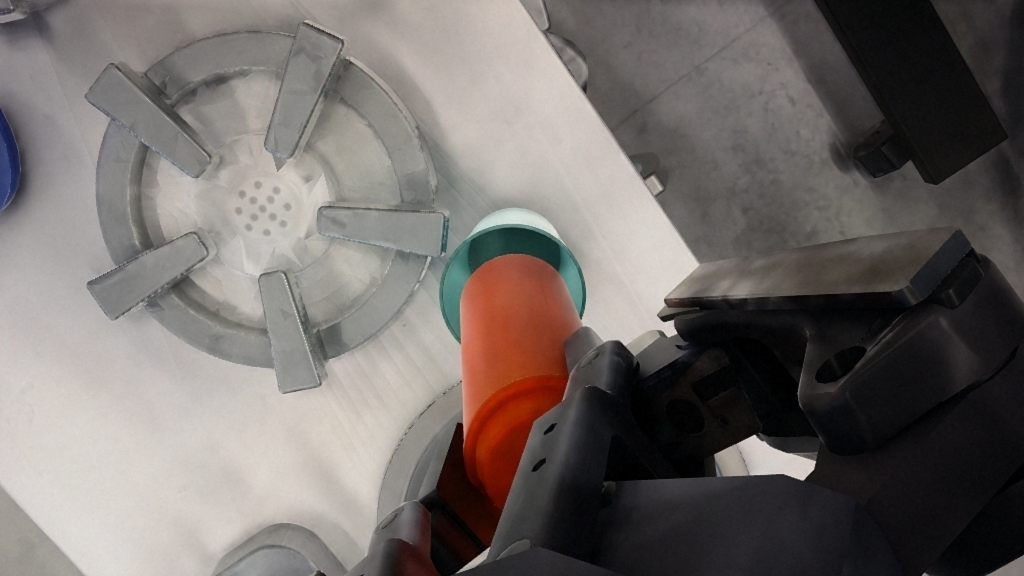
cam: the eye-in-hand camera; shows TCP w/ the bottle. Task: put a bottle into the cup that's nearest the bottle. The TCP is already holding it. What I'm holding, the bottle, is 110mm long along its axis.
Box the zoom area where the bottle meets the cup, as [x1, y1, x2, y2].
[380, 140, 670, 430]
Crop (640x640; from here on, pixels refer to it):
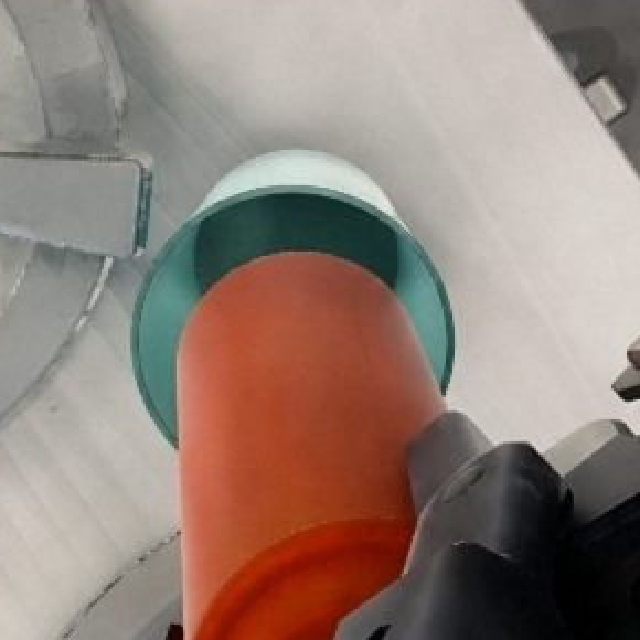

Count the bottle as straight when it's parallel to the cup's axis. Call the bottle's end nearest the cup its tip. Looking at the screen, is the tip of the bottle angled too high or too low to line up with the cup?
Too high

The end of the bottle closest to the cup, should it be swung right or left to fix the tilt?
It should be swung right.

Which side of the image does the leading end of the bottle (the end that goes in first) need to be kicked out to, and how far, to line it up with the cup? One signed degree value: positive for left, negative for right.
-5°

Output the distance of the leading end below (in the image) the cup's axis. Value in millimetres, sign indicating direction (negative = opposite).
0

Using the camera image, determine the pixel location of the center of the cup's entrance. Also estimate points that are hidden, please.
[292, 345]

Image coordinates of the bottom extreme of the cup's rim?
[292, 492]

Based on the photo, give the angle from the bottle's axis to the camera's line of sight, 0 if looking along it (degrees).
22°

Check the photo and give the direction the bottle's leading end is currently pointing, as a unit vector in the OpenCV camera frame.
[-0.08, -0.35, 0.93]

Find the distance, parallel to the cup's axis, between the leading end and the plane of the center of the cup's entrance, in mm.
Hard to tell from nearly end-on: probably 6 to 32 mm. A side view would help.

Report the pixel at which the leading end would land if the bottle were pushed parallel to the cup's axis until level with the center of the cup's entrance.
[298, 344]

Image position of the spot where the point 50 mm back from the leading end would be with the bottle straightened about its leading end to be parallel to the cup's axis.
[293, 477]
